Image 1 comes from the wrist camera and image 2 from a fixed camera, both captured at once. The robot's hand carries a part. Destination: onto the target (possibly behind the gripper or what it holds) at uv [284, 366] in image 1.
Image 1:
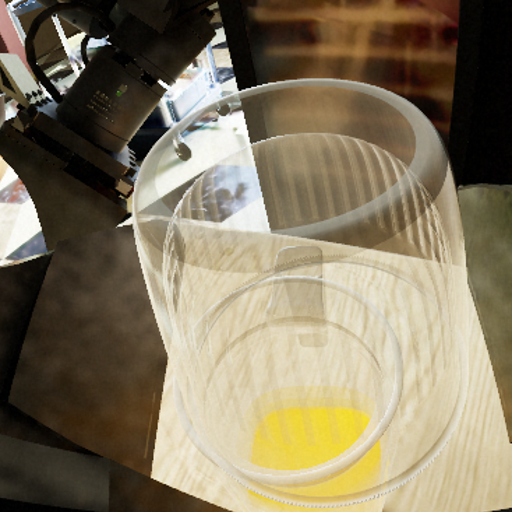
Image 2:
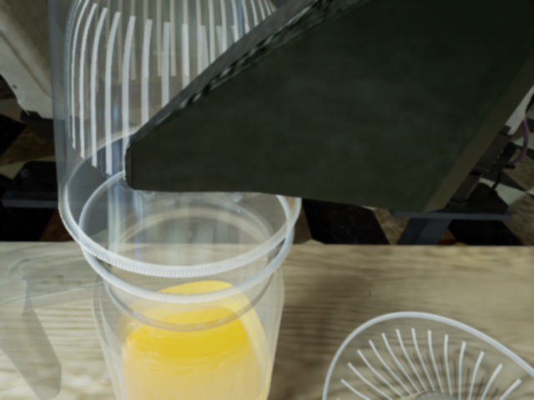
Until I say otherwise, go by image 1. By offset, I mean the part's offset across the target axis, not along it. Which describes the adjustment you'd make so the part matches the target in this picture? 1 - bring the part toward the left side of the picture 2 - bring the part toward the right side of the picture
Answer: 1
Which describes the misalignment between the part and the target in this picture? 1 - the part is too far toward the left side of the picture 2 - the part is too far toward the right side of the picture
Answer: 2
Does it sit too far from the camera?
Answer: No.
